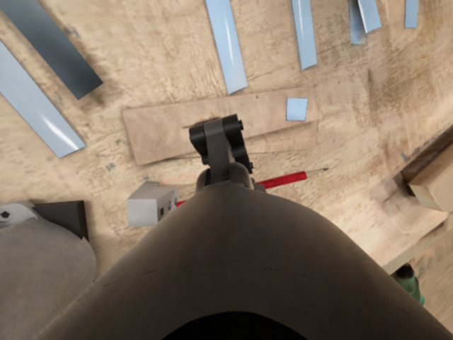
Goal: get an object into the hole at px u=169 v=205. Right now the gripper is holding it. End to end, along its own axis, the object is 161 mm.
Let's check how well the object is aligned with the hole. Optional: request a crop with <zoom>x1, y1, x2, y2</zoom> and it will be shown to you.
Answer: <zoom>130, 160, 230, 260</zoom>
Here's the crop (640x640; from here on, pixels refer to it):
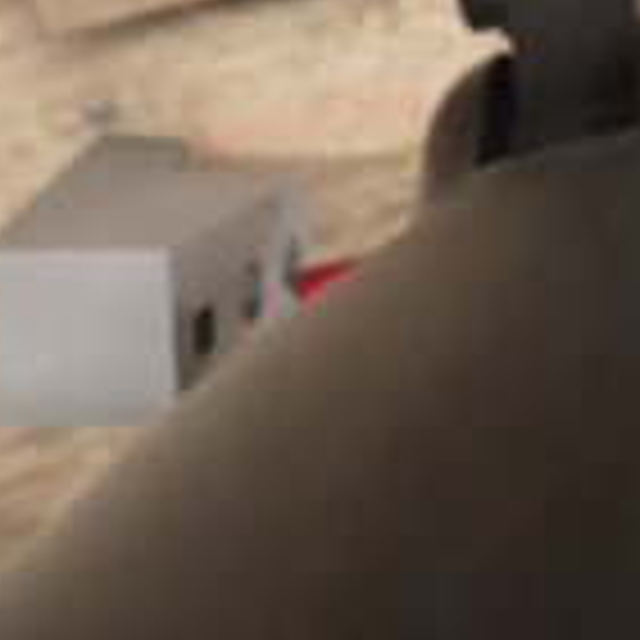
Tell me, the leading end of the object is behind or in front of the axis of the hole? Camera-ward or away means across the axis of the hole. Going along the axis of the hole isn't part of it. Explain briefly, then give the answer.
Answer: Leading end at (304, 299), hole at (252, 293)
Gap along the axis ≈ 12.0 mm
Pushed straight in, it lands at (235, 299)
Its miss has a component of 17.0 px toward the viewer
Scale that way ≈ 2.23 px/mm
Offset = 17.0 / 2.23 = 7.6 mm
Answer: In front
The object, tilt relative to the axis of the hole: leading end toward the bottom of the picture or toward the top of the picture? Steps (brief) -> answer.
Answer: Leading end at (304, 299)
10 mm back along its center line: (360, 285)
If it were straight, that would be at (362, 298)
The difference has a component of 13.3 px toward the top of the picture
At about 6.04 px/mm, that's 13.3 / 6.04 = 2.2 mm
Its back end leans asin(2.2 / 10) = 13° that way, so its leading end points toward the bottom of the picture
Answer: Down
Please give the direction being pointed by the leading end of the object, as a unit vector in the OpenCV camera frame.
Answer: [-0.96, 0.25, 0.09]
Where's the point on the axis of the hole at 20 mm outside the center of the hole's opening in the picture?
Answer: (364, 292)
